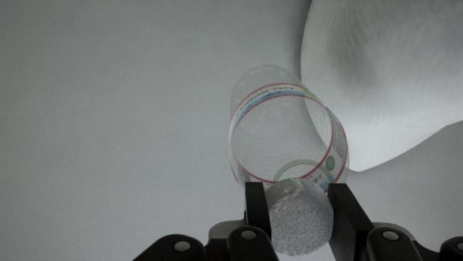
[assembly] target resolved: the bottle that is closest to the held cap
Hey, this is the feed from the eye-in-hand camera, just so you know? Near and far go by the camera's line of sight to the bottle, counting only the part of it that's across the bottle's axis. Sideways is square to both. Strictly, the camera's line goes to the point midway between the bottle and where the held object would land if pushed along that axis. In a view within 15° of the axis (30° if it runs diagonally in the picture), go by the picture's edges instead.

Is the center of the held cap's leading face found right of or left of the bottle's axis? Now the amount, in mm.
left, 6.6 mm
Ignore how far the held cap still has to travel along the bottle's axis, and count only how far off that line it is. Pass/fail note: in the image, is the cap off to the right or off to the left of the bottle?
Off to the left
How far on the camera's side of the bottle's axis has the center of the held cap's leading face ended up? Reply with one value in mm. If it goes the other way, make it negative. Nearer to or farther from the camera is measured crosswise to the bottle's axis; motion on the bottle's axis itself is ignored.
2.9
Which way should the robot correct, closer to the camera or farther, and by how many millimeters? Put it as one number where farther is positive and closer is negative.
+2.9 mm
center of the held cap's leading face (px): (293, 211)
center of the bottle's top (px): (307, 200)
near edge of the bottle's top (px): (298, 176)
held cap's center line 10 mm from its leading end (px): (297, 223)
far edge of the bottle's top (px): (315, 223)
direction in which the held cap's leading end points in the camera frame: [-0.01, -0.27, 0.96]
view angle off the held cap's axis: 28°
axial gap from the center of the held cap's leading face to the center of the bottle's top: 10.3 mm
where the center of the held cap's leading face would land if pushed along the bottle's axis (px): (289, 199)
